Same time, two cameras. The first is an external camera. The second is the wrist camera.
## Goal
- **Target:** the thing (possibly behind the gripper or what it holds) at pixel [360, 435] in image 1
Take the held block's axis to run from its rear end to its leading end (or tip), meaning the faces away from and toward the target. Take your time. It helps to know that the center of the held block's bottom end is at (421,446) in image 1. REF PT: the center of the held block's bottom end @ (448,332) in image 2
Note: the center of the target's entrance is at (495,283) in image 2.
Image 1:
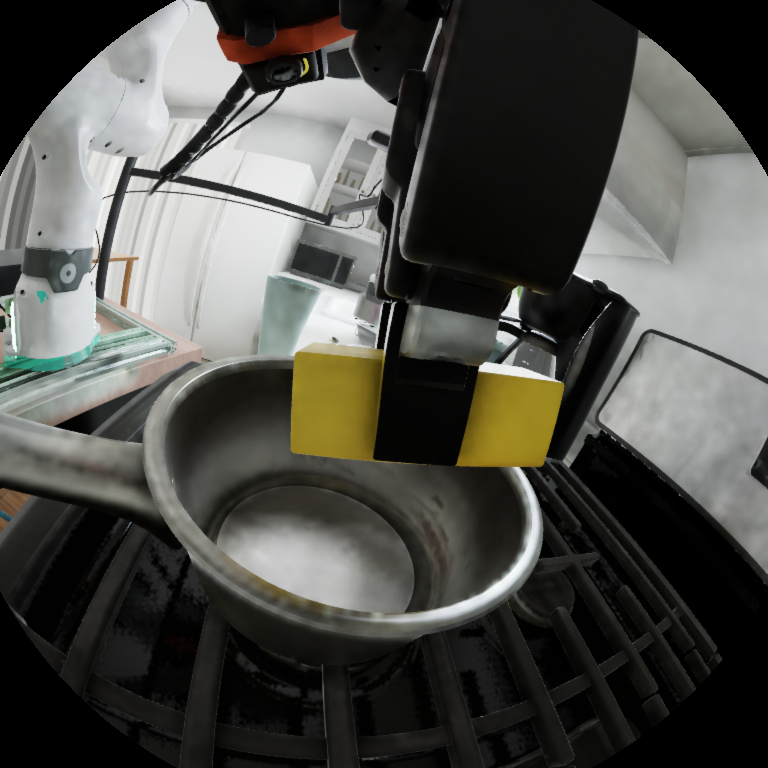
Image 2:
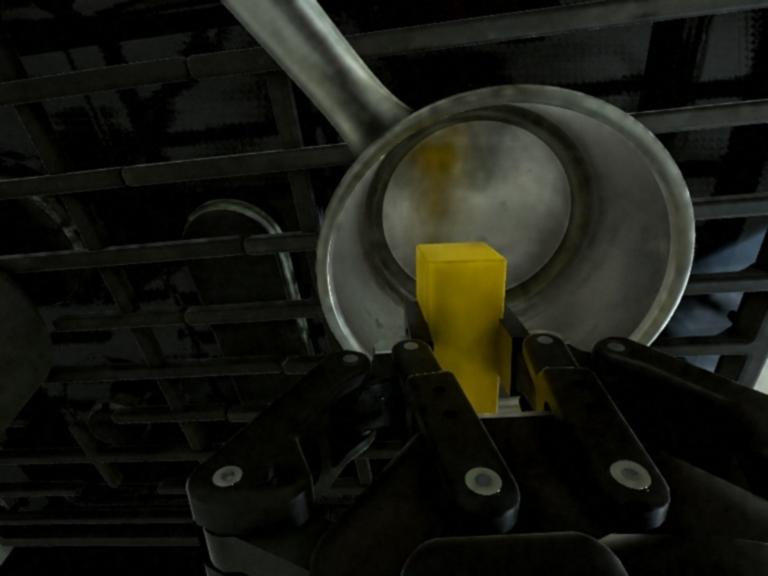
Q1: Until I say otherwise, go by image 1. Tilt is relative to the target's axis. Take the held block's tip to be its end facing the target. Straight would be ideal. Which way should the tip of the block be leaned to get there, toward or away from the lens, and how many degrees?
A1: Away from the lens, 3.9°
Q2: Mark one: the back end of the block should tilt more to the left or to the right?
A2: right
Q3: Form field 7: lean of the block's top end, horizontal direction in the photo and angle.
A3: Left, 14.4°
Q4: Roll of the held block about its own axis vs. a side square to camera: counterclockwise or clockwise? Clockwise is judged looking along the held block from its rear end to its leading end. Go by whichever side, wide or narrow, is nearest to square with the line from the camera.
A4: counterclockwise
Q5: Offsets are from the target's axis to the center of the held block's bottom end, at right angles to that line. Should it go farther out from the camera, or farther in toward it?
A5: Farther out from the camera, 15.1 mm.
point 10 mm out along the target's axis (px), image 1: (369,413)
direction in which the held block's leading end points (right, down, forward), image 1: [-0.12, 0.97, 0.21]
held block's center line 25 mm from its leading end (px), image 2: (462,360)
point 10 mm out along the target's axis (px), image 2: (499,295)
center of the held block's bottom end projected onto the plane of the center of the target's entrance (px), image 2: (446,314)
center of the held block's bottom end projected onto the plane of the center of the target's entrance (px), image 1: (405,477)
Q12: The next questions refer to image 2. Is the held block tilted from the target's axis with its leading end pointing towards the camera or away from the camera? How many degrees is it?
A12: away, 11.0 deg
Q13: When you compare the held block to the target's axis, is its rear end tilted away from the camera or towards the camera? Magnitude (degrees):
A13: towards, 11.0 deg
